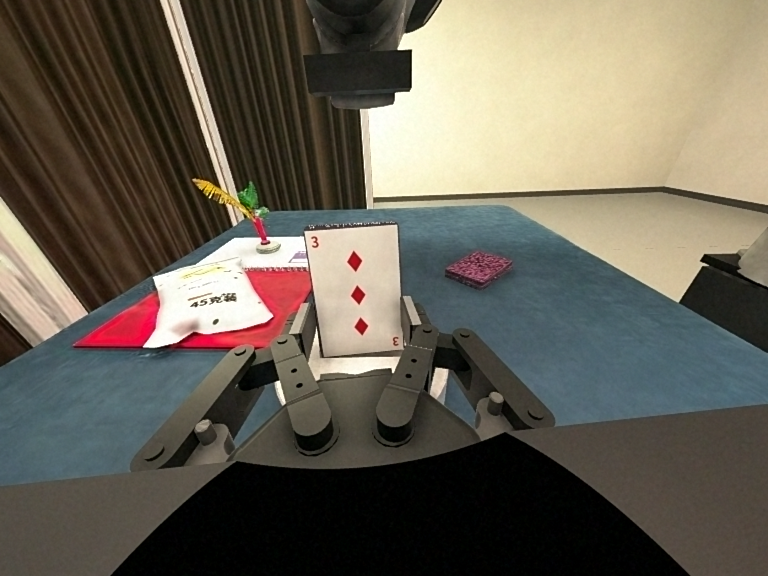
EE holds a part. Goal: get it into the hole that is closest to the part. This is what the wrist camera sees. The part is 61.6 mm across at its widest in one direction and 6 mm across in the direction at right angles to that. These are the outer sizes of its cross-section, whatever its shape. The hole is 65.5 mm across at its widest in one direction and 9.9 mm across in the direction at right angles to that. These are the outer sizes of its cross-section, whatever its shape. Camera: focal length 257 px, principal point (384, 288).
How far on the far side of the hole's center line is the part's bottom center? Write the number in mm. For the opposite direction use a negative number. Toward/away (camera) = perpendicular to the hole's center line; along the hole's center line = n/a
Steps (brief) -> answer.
Bottom at (363, 352), hole at (362, 352)
Gap along the axis ≈ 0.5 mm
Pushed straight in, it lands at (363, 352)
Its miss has a component of 0.3 px to the near side
Scale that way ≈ 0.98 px/mm
Offset = 0.3 / 0.98 = 0.3 mm
Answer: -0.3

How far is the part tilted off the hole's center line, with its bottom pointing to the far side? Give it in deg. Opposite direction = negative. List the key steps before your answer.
If it were straight, the part would be seen about 46° from end-on
It's seen about 59° from end-on
Its top leans 59 - 46 = 13° to the far side, so its bottom points to the near side
Answer: -13

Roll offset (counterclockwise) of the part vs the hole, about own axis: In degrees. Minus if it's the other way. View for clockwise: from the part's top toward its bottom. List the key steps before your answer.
Across its bottom, its midline runs from (322, 355) to (402, 348)
Matched to the hole, that would run from (323, 353) to (403, 350)
So it's rolled about 5° counterclockwise
Answer: 5

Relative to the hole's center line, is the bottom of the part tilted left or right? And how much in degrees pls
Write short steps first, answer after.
Bottom at (363, 352)
50 mm back along its center line: (357, 286)
If it were straight, that would be at (356, 294)
The difference has a component of 1.4 px right
At about 1.54 px/mm, that's 1.4 / 1.54 = 0.9 mm
Its top leans asin(0.9 / 50) = 1° that way, so its bottom points left
Answer: 1 deg left

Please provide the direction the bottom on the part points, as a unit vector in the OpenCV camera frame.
[0.05, 0.95, 0.29]

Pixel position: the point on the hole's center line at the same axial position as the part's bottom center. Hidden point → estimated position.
(362, 351)

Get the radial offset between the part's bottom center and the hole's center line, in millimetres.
0.3
